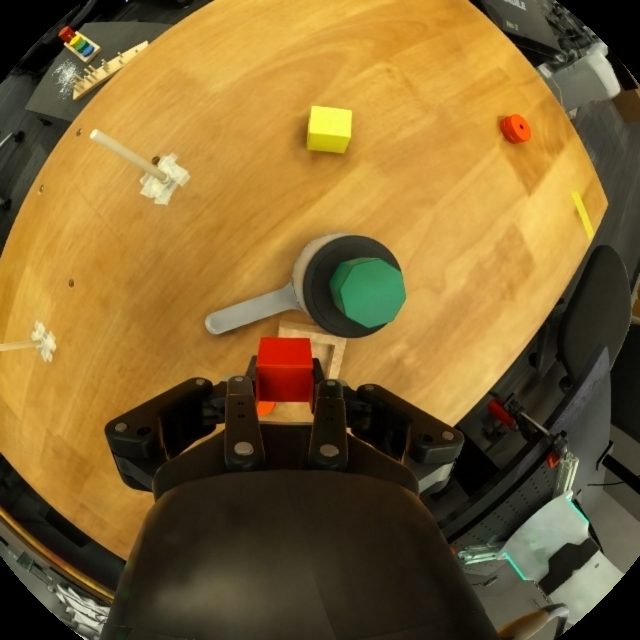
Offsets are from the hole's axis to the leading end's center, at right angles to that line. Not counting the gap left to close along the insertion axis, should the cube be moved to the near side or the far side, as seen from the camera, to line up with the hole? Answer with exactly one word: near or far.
far
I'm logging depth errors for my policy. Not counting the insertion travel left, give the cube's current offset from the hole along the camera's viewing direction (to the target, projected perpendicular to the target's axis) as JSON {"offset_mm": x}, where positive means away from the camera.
{"offset_mm": -22.9}
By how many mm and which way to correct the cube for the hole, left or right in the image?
17.9 mm right
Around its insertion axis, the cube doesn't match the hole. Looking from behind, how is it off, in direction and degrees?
Counter-clockwise by 8°
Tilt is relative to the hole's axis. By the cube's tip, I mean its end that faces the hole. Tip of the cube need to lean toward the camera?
No
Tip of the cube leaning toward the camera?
Yes
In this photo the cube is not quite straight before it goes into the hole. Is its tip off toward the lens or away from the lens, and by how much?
Toward the lens, 13°
